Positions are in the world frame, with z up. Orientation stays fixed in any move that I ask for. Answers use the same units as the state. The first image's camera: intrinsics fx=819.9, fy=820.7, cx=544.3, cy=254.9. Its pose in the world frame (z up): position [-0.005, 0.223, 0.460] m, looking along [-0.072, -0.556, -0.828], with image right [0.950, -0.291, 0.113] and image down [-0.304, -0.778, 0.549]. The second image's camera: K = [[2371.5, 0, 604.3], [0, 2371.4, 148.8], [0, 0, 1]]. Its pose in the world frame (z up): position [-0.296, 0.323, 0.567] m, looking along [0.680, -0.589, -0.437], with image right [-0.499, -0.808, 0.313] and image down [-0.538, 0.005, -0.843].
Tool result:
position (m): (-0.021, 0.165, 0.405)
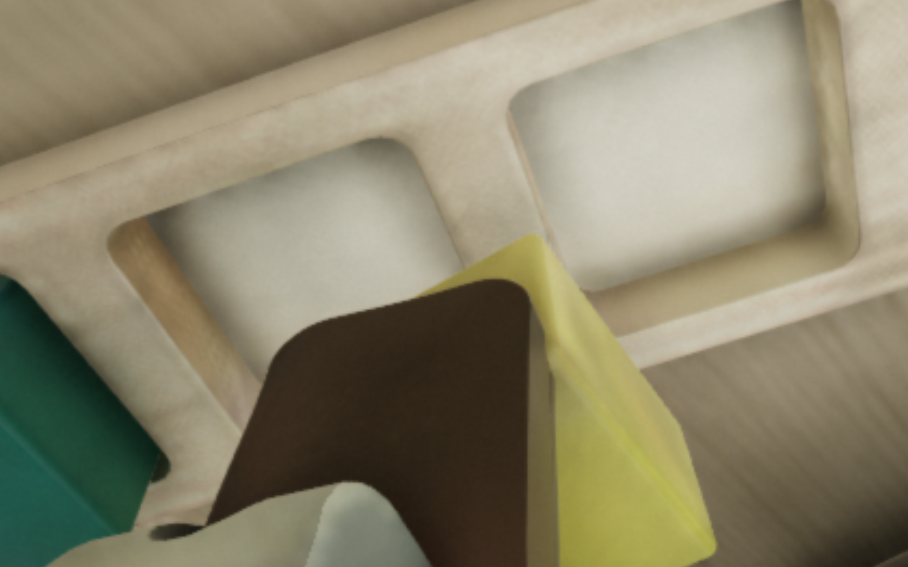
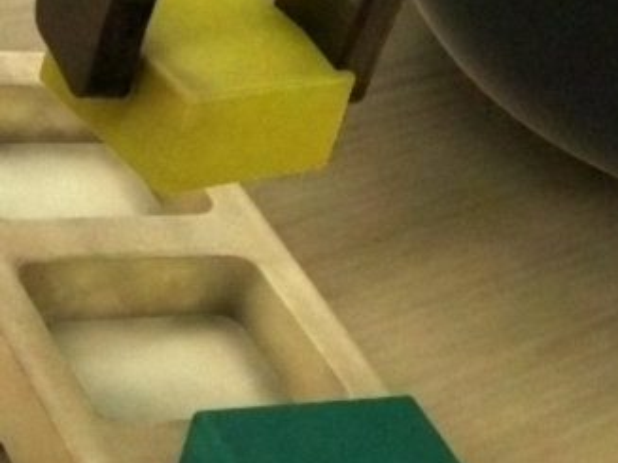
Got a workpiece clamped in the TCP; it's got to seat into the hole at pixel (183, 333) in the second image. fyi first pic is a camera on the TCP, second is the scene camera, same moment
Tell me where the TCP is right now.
(-0.021, 0.165, 0.405)
